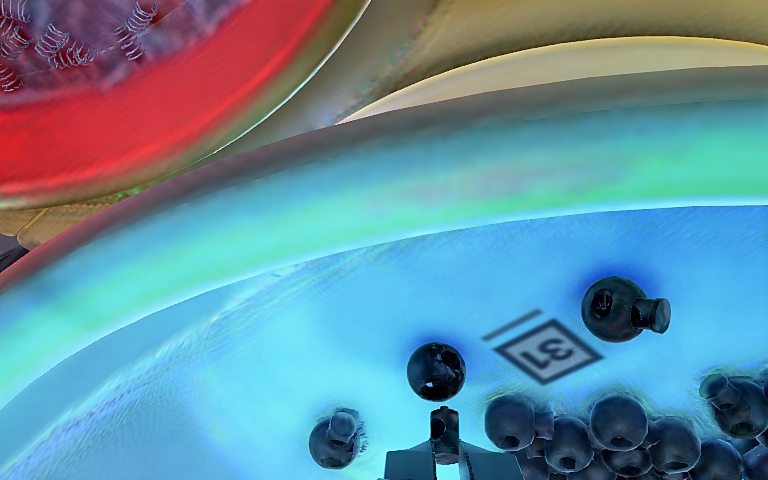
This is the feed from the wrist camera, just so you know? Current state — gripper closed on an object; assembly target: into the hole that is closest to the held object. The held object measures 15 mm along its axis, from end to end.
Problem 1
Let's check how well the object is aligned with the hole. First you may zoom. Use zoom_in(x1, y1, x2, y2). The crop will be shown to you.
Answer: zoom_in(370, 320, 530, 480)
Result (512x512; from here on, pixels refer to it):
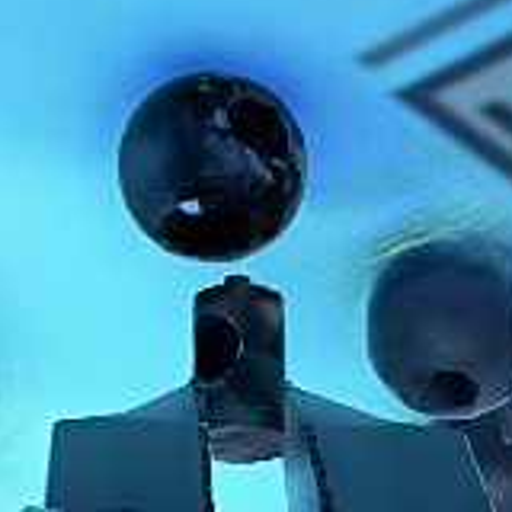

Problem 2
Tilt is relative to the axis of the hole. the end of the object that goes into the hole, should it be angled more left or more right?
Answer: right

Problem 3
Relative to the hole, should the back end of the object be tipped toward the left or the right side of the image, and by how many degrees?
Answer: Toward the left side, 2 degrees

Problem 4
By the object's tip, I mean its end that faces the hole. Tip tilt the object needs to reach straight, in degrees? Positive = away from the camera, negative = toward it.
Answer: +9°

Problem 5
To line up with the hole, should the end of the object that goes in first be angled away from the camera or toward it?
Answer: away

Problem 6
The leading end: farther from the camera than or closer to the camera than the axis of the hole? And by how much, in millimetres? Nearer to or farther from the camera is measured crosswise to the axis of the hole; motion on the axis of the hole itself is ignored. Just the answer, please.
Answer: closer, 3 mm

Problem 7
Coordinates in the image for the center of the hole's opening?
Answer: (210, 228)

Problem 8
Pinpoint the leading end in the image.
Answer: (237, 279)

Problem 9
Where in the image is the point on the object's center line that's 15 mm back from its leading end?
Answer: (240, 441)

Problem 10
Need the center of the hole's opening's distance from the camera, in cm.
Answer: 24.3 cm

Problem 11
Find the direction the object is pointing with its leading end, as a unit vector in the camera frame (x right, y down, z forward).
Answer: [0.03, -0.81, 0.58]

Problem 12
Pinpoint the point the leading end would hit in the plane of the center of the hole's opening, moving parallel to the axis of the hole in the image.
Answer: (239, 209)

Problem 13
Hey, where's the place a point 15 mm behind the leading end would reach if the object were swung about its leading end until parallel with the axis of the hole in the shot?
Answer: (234, 428)
